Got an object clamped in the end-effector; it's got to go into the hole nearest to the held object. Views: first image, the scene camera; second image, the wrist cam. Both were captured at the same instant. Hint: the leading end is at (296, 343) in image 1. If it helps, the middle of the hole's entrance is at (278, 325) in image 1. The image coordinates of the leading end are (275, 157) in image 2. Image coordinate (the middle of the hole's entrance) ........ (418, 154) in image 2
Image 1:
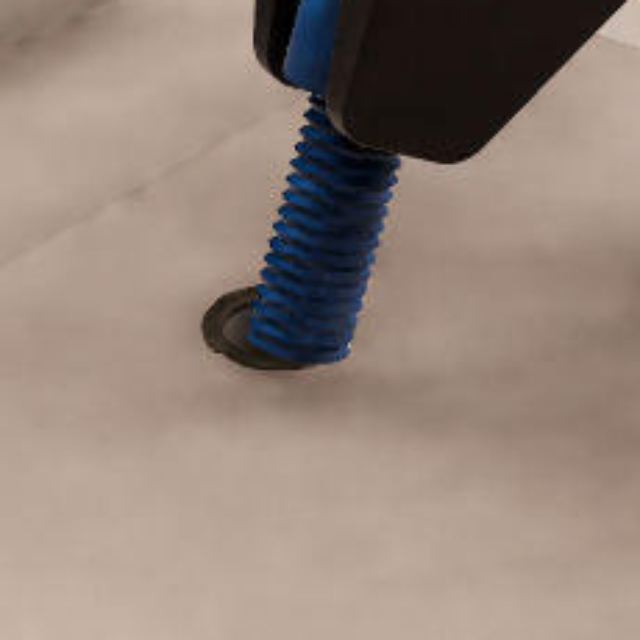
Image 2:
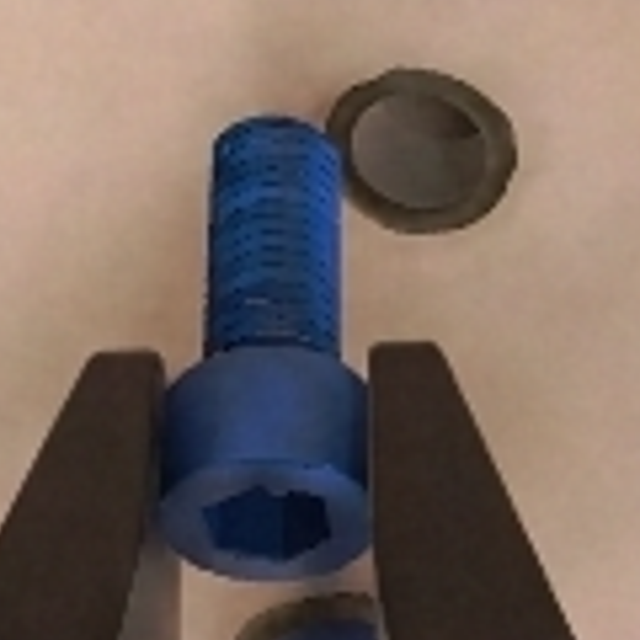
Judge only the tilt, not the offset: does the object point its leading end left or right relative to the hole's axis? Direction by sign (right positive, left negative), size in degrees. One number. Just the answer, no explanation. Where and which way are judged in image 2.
-15

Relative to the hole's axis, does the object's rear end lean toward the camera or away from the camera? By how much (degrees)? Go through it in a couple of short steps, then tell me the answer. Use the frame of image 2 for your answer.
Leading end at (275, 157)
20 mm back along its center line: (272, 408)
If it were straight, that would be at (201, 334)
The difference has a component of 57.9 px away from the camera
At about 13.72 px/mm, that's 57.9 / 13.72 = 4.2 mm
Its rear end leans asin(4.2 / 20) = 12° that way, so its leading end points toward the camera
Final answer: Away, 12°

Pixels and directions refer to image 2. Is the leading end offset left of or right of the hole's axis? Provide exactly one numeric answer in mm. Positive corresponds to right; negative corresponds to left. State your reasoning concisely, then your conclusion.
Leading end at (275, 157), hole at (418, 154)
Gap along the axis ≈ 4.1 mm
Pushed straight in, it lands at (288, 126)
Its miss has a component of 130.9 px left
Scale that way ≈ 15.45 px/mm
Offset = 130.9 / 15.45 = 8.5 mm
Final answer: -8.5
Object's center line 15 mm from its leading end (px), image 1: (345, 159)
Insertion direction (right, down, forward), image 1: [-0.11, 0.90, 0.42]
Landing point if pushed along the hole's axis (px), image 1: (294, 386)
